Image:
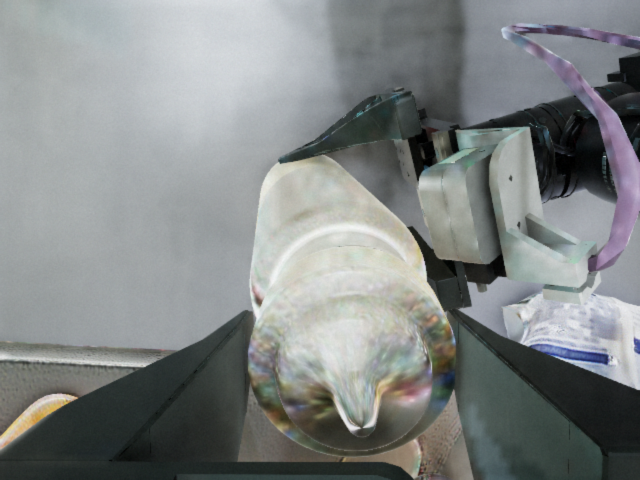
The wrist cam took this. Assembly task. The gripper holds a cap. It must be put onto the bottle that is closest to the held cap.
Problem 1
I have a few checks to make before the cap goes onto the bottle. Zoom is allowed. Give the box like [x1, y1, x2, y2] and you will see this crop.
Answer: [160, 200, 440, 480]
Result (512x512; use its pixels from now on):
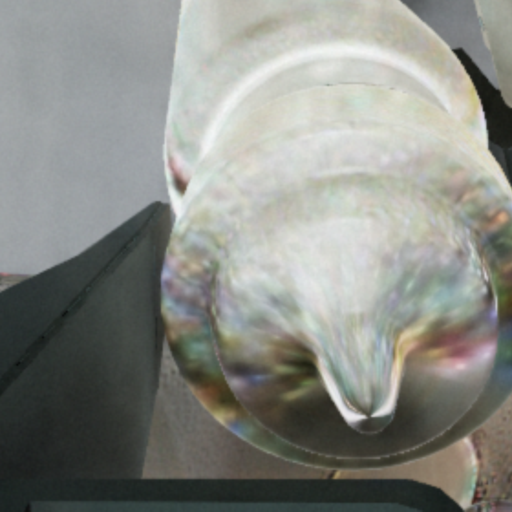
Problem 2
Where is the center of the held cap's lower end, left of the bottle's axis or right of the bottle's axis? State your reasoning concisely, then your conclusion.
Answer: Leading end at (347, 247), bottle at (347, 211)
Gap along the axis ≈ 14.2 mm
Pushed straight on, it lands at (335, 212)
Its miss has a component of 11.7 px left
Scale that way ≈ 5.3 px/mm
Offset = 11.7 / 5.3 = 2.2 mm
Answer: left
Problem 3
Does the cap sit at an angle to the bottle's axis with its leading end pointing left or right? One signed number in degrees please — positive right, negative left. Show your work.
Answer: Leading end at (347, 247)
30 mm back along its center line: (353, 342)
If it were straight, that would be at (381, 347)
The difference has a component of 24.6 px left
At about 7.15 px/mm, that's 24.6 / 7.15 = 3.4 mm
Its back end leans asin(3.4 / 30) = 7° that way, so its leading end points right
Answer: 7
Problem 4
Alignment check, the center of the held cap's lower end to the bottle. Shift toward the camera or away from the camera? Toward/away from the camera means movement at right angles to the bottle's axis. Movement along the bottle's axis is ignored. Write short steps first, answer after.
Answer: Leading end at (347, 247), bottle at (347, 211)
Gap along the axis ≈ 14.2 mm
Pushed straight on, it lands at (335, 212)
Its miss has a component of 3.9 px toward the camera
Scale that way ≈ 4.81 px/mm
Offset = 3.9 / 4.81 = 0.8 mm
Answer: away
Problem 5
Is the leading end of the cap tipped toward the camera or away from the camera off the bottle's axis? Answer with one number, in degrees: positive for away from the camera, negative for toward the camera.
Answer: 4
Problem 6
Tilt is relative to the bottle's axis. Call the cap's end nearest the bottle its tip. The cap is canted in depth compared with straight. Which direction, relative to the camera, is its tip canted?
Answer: Away from the camera
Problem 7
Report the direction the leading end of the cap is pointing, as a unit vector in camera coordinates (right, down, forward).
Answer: [0.03, -0.25, 0.97]
